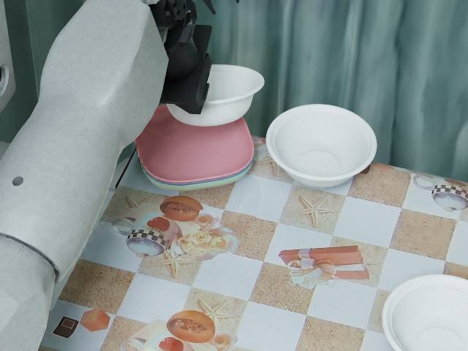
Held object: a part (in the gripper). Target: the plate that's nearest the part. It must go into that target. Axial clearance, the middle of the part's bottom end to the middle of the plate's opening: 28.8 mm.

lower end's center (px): (209, 115)
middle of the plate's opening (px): (193, 138)
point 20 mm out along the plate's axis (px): (193, 126)
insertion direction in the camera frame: [-0.02, 0.71, 0.70]
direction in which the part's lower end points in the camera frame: [0.05, 0.92, 0.40]
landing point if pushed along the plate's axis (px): (209, 132)
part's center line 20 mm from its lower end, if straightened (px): (210, 103)
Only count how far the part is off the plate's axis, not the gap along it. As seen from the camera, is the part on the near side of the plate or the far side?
far
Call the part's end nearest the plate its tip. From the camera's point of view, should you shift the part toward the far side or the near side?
The near side
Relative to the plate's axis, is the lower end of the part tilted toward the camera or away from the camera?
toward
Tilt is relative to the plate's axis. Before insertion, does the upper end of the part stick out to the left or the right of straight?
left
